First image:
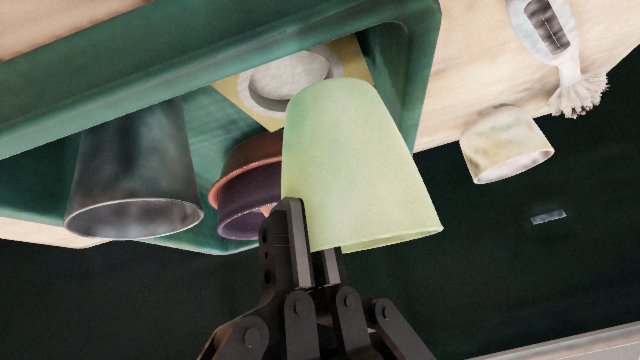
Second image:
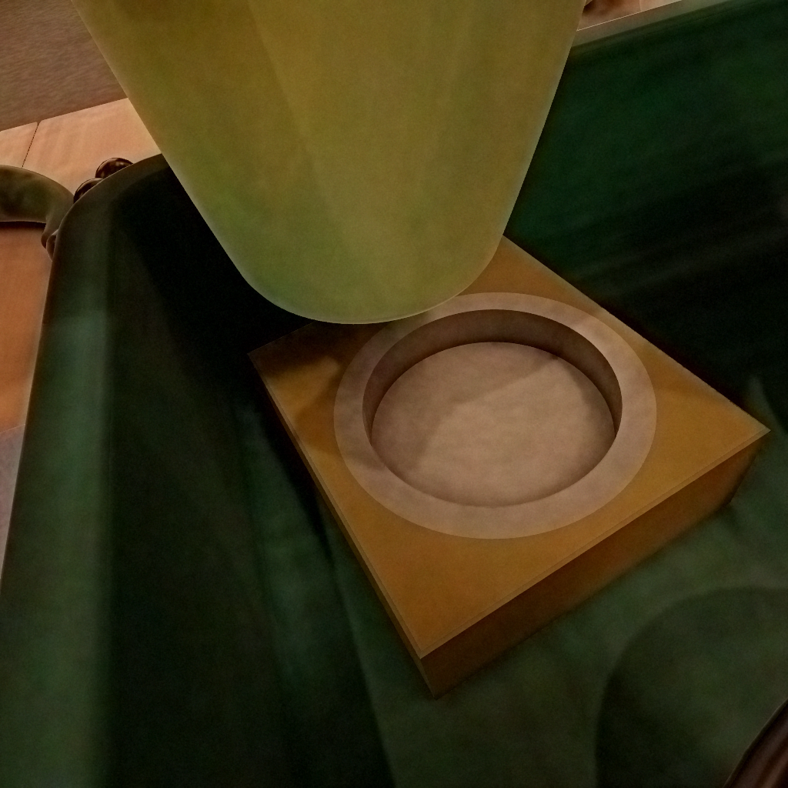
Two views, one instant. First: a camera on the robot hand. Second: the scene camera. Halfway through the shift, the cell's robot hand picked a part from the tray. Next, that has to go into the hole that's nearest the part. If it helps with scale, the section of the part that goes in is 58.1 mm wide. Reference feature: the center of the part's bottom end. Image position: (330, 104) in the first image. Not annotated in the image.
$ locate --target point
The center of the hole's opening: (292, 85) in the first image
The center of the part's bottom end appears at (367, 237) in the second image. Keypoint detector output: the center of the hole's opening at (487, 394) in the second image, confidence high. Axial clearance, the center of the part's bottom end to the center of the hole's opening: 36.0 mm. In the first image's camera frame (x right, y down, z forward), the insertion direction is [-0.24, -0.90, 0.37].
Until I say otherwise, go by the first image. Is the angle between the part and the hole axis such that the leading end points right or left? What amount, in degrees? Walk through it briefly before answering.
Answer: Leading end at (330, 104)
50 mm back along its center line: (348, 185)
If it were straight, that would be at (355, 181)
The difference has a component of 7.2 px left
At about 1.91 px/mm, that's 7.2 / 1.91 = 3.8 mm
Its rear end leans asin(3.8 / 50) = 4° that way, so its leading end points right
Final answer: Right, 4 deg
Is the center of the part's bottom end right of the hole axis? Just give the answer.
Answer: Yes
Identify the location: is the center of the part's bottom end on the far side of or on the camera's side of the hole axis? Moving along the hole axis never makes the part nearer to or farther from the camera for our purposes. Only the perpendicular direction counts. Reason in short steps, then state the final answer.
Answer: The first image: leading end at (330, 104), hole at (292, 85)
The second image: leading end at (367, 237), hole at (487, 394)
Let g be the gap along the axis, d the offset away from the first image's camera, and s the offset to the right in the first image
s ≈ 20.1 mm
In the first image it looks 15.6 mm out along the axis: 0.77 g + 0.64 d - 0.04 s = 15.6
In the second image it looks -23.0 mm across the axis (right is positive): 0.95 d - 0.32 s = -23.0
Solving: g = 35.8 mm, d = -17.4 mm
Final answer: Camera's side
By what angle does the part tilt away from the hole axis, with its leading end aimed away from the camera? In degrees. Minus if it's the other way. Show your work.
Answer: If it were straight, the part would be seen about 55° from end-on
It's seen about 60° from end-on
Its rear end leans 60 - 55 = 5° away from the camera, so its leading end points towards the camera
Final answer: -5
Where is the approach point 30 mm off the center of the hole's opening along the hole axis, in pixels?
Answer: (301, 121)
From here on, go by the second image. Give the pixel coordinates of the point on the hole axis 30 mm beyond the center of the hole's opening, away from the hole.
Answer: (482, 293)
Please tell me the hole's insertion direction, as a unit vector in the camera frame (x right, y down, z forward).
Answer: [0.15, 0.65, 0.75]
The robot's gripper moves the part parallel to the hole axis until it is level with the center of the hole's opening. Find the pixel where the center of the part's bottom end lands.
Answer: (393, 358)
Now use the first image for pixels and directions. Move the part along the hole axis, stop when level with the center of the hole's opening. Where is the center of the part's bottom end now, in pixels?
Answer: (316, 58)
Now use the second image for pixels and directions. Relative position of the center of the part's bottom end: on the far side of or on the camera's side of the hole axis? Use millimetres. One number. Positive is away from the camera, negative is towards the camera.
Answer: 16.1
